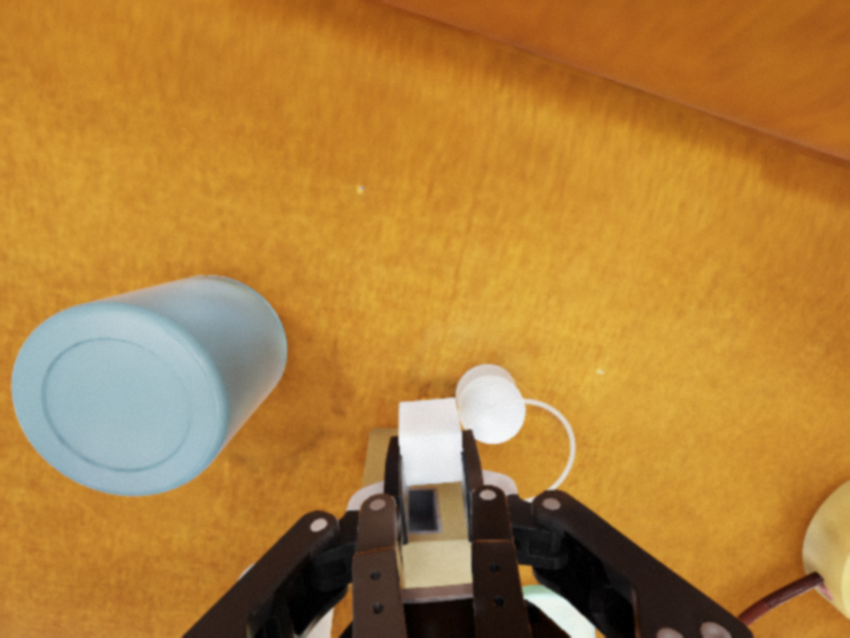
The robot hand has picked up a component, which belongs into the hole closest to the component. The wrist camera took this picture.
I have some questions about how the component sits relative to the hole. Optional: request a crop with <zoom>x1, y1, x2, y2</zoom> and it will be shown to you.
<zoom>340, 370, 520, 550</zoom>
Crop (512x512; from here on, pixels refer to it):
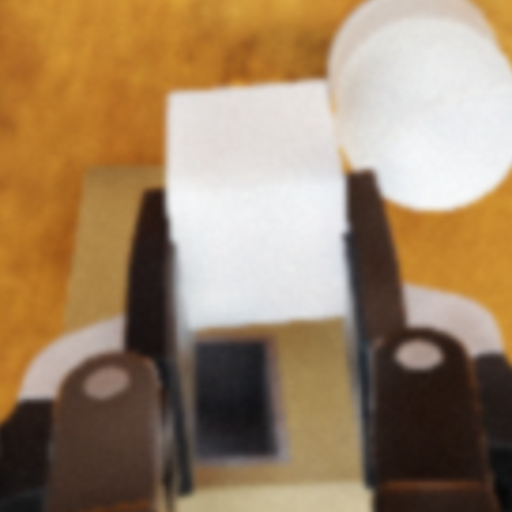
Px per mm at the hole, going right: 6.3
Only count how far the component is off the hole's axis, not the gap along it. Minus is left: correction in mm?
-11.1 mm
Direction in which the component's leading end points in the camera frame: [0.07, 0.91, 0.40]
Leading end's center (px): (261, 263)
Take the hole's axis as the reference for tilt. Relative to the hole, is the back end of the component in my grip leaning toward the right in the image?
No
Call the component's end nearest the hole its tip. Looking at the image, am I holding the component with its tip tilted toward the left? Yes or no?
No
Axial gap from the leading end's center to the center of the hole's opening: 23.8 mm
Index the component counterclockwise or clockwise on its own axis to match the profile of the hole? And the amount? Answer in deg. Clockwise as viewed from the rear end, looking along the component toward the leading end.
1 degree counterclockwise
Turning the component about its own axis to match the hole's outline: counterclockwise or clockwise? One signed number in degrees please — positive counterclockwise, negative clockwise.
1
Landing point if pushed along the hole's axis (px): (260, 395)
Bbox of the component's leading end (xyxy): [181, 203, 351, 332]
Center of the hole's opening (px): (190, 396)
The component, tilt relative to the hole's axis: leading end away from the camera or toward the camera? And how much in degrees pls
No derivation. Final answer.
9 degrees away
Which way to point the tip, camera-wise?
Toward the camera.
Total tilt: 10 degrees
